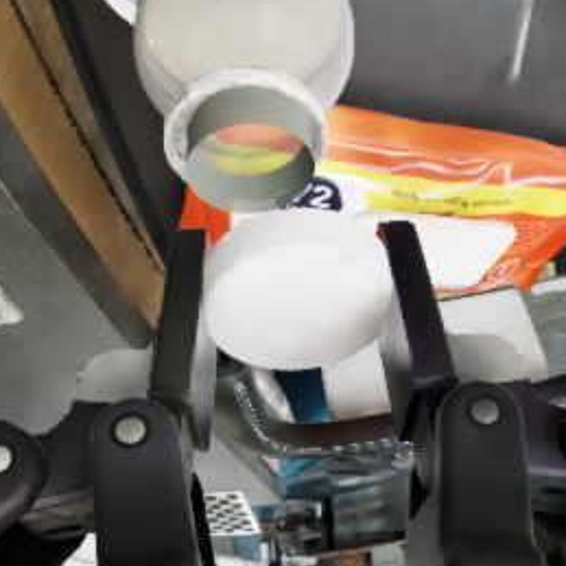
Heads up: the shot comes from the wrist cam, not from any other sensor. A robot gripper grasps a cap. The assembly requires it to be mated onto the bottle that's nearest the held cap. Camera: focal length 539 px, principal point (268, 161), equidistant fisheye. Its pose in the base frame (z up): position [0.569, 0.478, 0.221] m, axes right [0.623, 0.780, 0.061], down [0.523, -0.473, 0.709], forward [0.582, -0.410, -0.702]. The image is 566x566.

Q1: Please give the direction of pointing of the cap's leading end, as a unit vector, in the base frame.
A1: [0.13, -0.11, -0.99]

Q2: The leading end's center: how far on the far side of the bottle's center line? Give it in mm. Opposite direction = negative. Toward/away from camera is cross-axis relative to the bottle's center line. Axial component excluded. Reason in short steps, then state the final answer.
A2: Leading end at (296, 279), bottle at (245, 148)
Gap along the axis ≈ 28.8 mm
Pushed straight on, it lands at (284, 167)
Its miss has a component of 22.2 px away from the camera
Scale that way ≈ 3.3 px/mm
Offset = 22.2 / 3.3 = 6.7 mm
Answer: 6.7

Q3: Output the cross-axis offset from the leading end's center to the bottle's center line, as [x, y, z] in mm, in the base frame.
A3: [-10.1, -2.6, 0.0]

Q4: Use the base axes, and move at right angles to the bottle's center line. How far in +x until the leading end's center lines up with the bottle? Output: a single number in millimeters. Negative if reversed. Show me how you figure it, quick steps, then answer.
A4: Move right ≈ -8.0 mm, along [0.58, 0.81, 0.00]
Move away from the camera ≈ -6.7 mm, along [0.81, -0.58, 0.00]
x: -8.0 × 0.58 + -6.7 × 0.81 = -10.1 mm
Answer: -10.1

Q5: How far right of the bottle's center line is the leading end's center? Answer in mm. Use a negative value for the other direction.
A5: 8.0

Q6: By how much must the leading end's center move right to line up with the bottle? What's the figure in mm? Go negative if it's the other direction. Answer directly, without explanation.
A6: -8.0

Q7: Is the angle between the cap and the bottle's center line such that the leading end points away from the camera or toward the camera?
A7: Away

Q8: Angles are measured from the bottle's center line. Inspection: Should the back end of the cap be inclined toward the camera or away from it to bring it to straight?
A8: The back end should be inclined 10° away from the camera.
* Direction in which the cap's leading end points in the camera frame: [-0.06, -0.58, 0.81]
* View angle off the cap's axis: 49°
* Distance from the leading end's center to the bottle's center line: 10.4 mm
